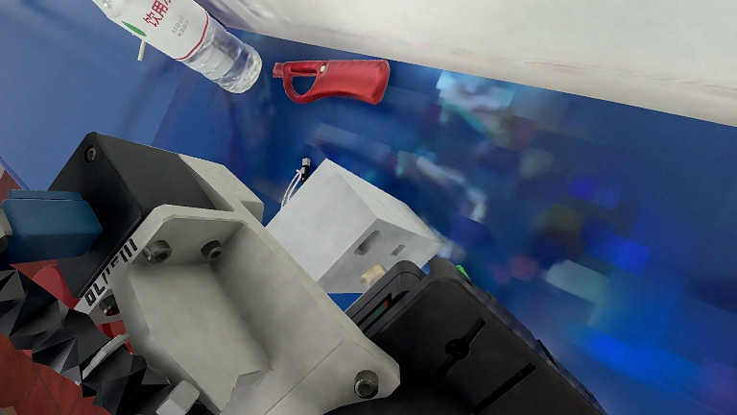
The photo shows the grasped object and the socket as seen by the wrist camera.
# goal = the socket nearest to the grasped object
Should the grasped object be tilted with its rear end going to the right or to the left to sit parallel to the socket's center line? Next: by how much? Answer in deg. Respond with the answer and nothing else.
1.1 deg right
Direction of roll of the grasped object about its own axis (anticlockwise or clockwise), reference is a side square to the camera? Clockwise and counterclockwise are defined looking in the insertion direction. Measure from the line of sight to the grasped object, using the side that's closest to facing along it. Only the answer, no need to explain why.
Anticlockwise
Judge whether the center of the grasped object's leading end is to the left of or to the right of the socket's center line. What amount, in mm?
9.2 mm left
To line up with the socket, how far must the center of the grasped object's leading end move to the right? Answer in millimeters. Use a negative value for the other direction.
9.2
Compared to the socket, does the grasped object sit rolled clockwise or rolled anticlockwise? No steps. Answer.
Clockwise
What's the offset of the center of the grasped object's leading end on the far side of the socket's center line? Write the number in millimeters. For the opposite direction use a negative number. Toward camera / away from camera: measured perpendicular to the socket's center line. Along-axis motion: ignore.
4.3
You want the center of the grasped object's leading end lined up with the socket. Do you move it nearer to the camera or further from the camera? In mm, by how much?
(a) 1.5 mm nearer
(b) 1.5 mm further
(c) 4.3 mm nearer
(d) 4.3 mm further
c
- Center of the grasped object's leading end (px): (369, 270)
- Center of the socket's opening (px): (369, 243)
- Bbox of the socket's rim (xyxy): [351, 229, 386, 255]
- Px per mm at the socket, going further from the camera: 0.7
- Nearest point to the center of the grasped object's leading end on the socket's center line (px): (381, 257)
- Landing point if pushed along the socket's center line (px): (358, 255)
